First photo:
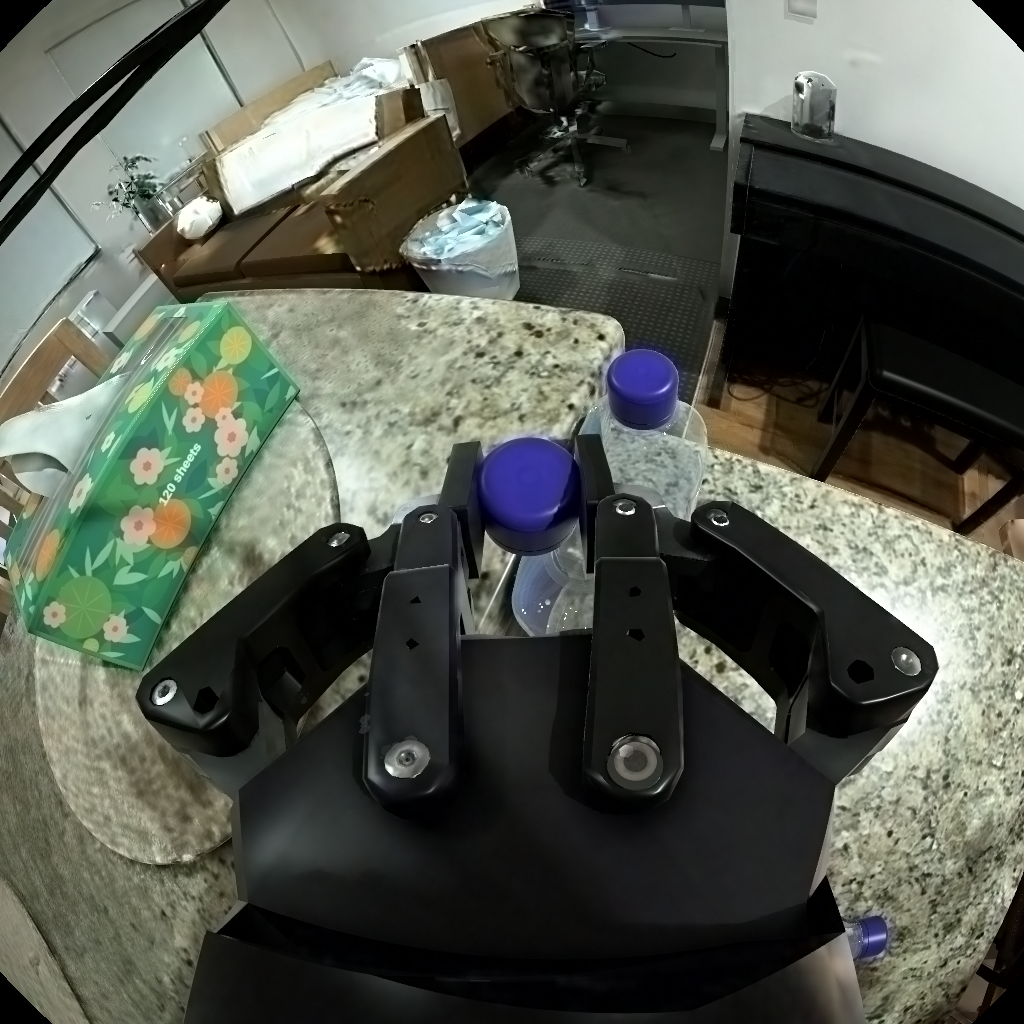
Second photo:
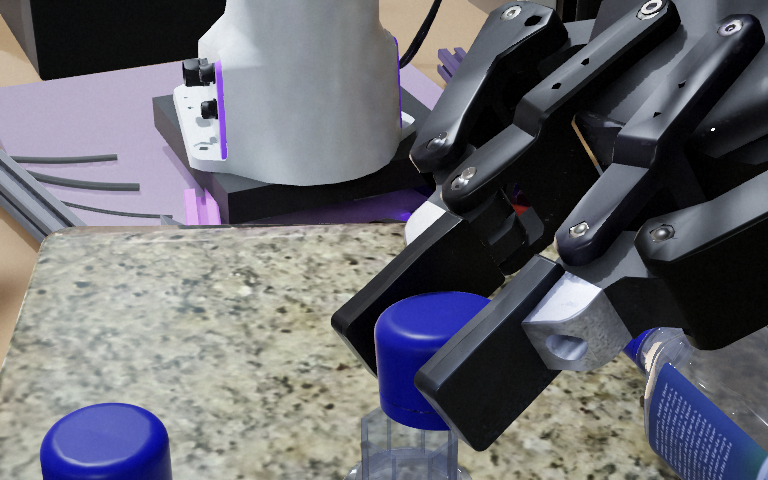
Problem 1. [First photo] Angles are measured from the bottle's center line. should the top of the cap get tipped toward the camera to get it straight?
no

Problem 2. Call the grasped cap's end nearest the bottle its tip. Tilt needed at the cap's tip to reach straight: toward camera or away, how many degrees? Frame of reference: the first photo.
Toward, 2°

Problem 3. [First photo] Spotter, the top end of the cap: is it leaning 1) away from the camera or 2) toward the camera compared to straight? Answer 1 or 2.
2

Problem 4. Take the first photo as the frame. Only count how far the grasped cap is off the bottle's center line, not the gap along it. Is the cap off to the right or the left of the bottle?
It's off to the left.

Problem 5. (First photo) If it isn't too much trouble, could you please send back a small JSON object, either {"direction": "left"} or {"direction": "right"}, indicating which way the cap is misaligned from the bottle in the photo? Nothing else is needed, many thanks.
{"direction": "left"}

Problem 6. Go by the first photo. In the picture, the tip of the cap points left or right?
left

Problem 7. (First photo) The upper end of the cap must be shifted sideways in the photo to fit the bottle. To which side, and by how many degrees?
Left, 10°
